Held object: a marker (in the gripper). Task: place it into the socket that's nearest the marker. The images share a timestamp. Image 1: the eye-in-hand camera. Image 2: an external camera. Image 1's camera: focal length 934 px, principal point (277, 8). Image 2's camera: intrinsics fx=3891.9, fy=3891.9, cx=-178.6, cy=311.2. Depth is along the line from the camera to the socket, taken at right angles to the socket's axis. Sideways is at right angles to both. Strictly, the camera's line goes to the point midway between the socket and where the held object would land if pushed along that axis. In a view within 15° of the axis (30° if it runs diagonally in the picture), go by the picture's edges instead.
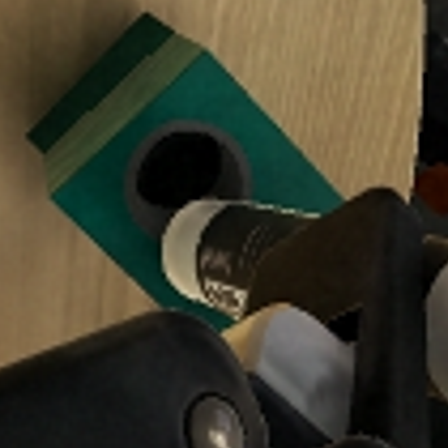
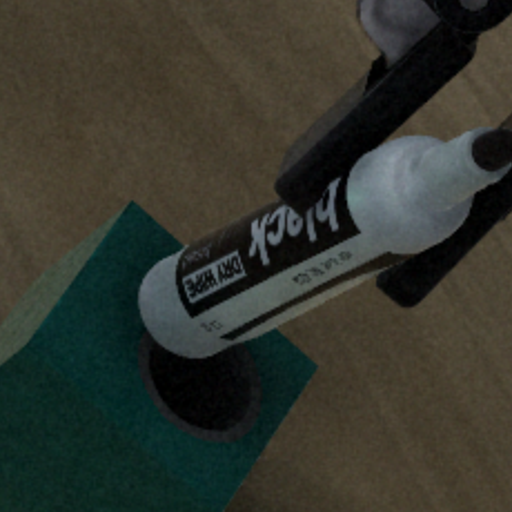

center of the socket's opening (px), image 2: (199, 378)
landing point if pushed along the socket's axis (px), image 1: (203, 240)

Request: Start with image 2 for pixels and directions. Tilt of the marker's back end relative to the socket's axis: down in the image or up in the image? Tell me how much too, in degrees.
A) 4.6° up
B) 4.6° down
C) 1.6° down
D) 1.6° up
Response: B
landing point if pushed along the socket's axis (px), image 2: (172, 318)
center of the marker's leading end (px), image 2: (186, 308)
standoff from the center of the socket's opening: 4.8 mm
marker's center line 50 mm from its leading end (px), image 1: (343, 287)
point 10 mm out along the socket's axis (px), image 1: (201, 196)
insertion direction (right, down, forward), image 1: [-0.27, -0.06, 0.96]
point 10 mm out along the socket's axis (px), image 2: (230, 356)
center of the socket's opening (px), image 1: (191, 182)

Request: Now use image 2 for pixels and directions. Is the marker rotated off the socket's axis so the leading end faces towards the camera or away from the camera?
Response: away
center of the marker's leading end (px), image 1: (208, 248)

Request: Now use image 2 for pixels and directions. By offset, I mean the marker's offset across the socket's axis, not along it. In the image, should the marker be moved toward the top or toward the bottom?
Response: Bottom
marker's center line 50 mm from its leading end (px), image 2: (309, 244)
